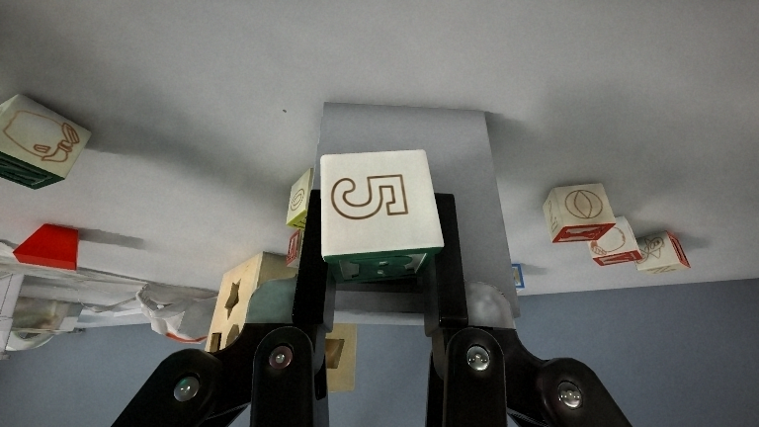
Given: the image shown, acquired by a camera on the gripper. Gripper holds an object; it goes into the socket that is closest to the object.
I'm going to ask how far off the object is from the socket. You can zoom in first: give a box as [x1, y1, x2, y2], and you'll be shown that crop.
[260, 150, 470, 360]
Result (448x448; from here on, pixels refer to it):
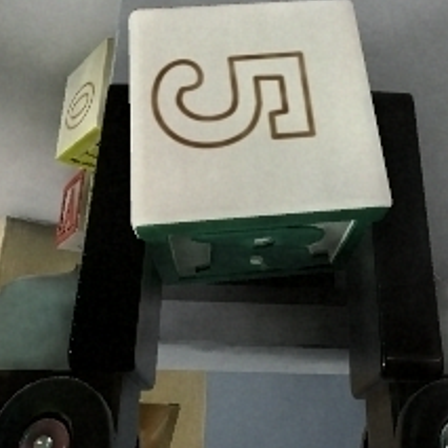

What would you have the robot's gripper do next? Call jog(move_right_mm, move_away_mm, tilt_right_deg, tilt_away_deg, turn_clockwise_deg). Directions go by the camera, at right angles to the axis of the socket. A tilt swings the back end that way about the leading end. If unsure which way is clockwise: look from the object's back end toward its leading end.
jog(1.9, 1.0, 1, 1, 7)

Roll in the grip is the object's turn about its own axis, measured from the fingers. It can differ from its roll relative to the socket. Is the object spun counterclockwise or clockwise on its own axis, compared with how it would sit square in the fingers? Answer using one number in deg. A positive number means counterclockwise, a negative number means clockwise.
7

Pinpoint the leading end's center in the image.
(246, 189)

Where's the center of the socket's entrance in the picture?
(256, 196)

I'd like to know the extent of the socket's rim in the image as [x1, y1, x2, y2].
[158, 113, 348, 288]

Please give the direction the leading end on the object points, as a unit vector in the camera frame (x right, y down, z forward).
[-0.03, 0.44, 0.90]

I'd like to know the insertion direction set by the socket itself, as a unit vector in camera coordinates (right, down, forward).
[-0.05, 0.44, 0.89]

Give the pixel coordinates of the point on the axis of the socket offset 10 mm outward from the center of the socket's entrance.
(259, 173)

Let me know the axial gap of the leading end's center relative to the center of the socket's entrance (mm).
5

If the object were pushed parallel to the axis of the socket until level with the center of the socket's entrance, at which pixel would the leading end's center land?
(244, 200)

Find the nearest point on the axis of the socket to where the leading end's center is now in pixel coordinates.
(257, 185)
